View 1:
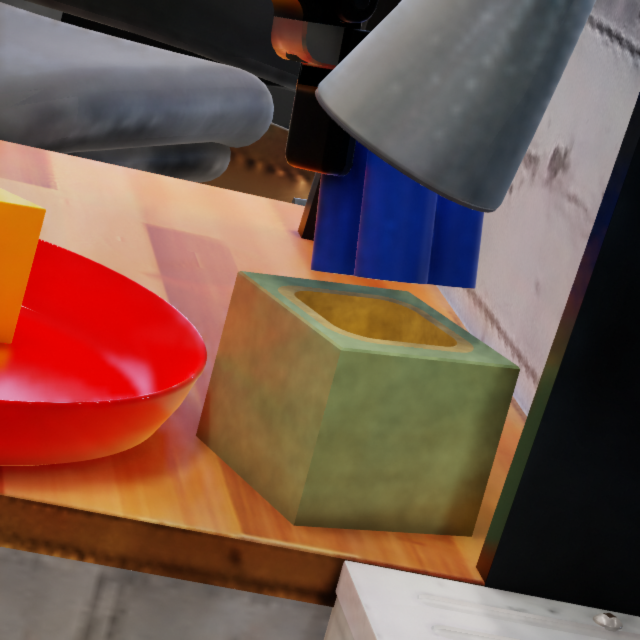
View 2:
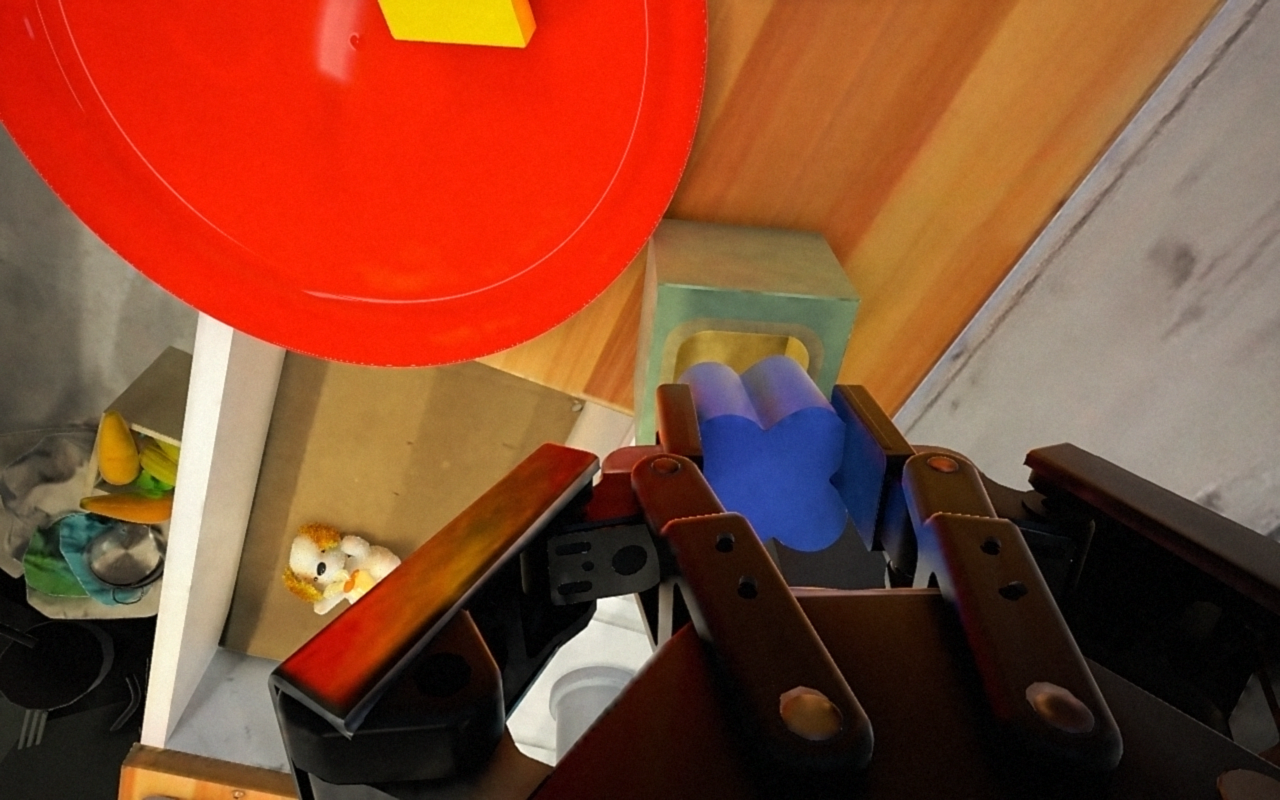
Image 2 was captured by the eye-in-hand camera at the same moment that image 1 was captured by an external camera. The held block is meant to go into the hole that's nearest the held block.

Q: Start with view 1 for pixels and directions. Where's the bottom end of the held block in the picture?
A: (392, 279)
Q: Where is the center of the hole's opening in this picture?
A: (375, 318)
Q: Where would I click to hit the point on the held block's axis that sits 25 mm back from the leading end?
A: (403, 183)
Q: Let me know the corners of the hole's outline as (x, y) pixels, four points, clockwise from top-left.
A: (283, 287), (401, 301), (469, 349), (347, 336)
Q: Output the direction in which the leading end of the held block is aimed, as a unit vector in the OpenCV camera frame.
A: [-0.11, 0.99, 0.04]
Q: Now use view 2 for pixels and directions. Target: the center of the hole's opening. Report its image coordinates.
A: (736, 390)
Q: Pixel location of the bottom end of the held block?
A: (742, 420)
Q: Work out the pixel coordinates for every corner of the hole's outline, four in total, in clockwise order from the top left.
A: (680, 327), (815, 338), (786, 446), (664, 437)
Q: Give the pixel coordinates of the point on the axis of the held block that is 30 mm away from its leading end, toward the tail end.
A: (761, 467)
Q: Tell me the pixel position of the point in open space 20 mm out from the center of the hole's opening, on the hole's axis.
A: (746, 432)
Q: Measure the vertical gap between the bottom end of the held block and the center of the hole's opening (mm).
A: 12 mm
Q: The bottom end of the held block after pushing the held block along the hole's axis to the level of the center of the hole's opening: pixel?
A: (737, 396)
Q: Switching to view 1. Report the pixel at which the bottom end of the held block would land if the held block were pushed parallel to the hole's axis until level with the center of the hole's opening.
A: (381, 321)
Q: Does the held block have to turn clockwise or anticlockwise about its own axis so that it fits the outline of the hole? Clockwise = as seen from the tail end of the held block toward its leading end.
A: clockwise
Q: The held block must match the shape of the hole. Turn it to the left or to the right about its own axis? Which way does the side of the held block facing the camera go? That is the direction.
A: left
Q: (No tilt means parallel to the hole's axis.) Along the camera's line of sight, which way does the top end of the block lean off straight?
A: Away from the camera
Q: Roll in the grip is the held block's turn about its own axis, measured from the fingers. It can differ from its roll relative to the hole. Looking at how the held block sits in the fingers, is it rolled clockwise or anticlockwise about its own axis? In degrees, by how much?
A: anticlockwise, 5 deg
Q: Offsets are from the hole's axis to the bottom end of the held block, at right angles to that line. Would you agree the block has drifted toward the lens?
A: Yes
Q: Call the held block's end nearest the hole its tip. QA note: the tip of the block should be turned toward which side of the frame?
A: Left
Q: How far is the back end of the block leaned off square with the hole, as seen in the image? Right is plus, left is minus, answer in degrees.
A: -9°
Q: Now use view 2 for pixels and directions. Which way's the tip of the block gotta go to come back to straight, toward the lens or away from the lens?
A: Toward
